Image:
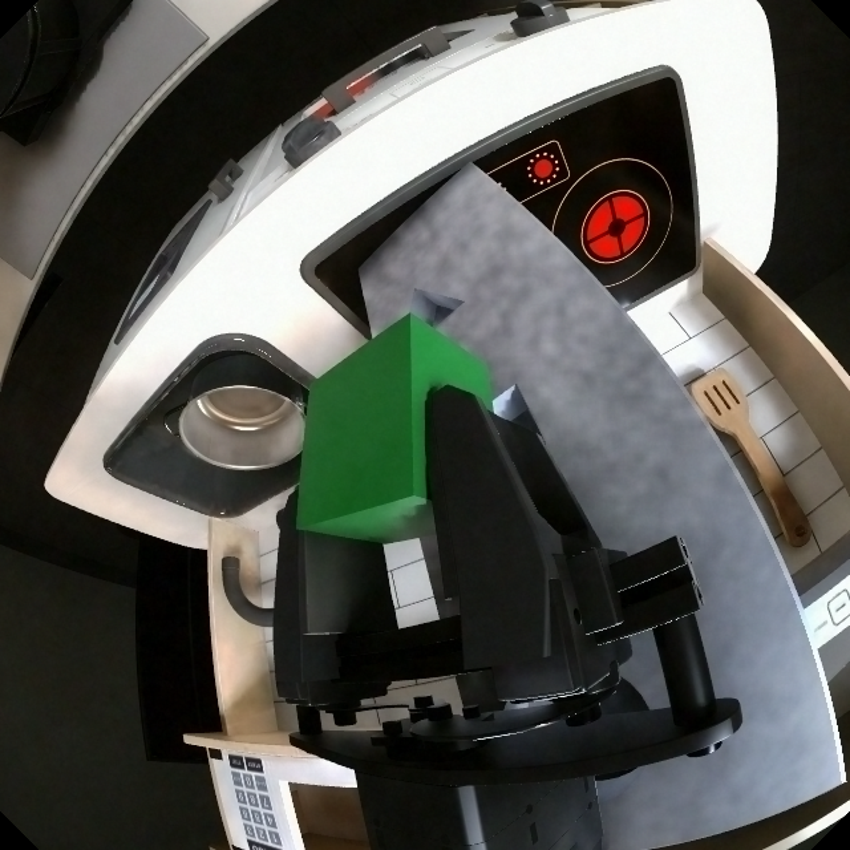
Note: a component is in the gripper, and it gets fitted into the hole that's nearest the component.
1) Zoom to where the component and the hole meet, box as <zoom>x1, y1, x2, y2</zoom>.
<zoom>290, 310, 690, 710</zoom>
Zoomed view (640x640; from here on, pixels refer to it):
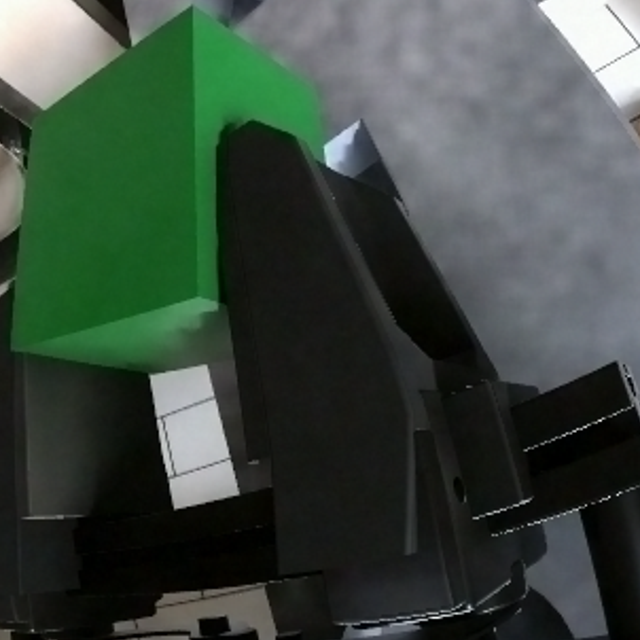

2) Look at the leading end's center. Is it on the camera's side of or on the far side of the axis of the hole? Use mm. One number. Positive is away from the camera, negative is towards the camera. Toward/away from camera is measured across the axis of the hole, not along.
-2.3

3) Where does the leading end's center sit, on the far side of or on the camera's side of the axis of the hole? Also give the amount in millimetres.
Camera's side, 2.3 mm

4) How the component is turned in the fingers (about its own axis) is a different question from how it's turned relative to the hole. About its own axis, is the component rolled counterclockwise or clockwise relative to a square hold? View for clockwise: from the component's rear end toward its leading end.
Clockwise

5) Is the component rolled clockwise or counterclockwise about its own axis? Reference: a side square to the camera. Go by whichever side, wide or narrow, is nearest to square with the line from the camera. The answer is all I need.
Counterclockwise

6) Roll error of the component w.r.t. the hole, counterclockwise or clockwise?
Clockwise

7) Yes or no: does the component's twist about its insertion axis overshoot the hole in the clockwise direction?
Yes

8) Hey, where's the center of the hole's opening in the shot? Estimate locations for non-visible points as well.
[313, 267]

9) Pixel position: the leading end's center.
[232, 238]

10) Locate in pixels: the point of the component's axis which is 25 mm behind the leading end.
[103, 189]

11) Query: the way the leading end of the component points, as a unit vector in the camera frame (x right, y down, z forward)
[0.68, 0.31, 0.66]

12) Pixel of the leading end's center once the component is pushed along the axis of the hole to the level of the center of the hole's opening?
[322, 271]
